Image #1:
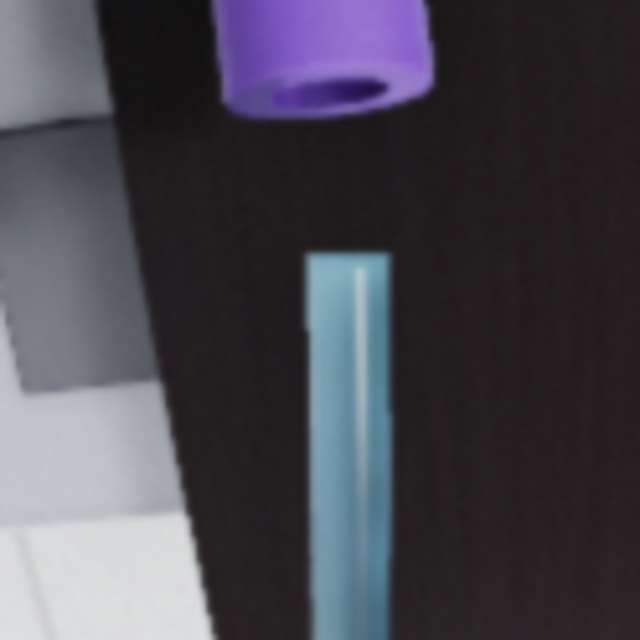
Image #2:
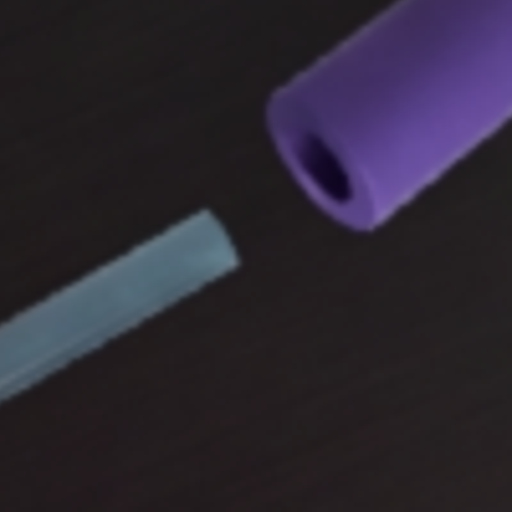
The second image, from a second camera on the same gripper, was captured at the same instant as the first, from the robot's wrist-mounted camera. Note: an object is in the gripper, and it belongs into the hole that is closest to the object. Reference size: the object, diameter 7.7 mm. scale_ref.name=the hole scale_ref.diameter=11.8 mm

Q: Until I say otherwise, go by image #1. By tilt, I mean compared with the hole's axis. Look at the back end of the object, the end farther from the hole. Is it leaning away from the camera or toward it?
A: Away
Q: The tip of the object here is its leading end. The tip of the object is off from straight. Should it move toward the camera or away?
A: away
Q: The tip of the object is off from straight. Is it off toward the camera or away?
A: toward
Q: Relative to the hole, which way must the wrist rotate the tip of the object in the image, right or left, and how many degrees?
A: Left, 6 degrees
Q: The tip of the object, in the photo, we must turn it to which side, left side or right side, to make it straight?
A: left
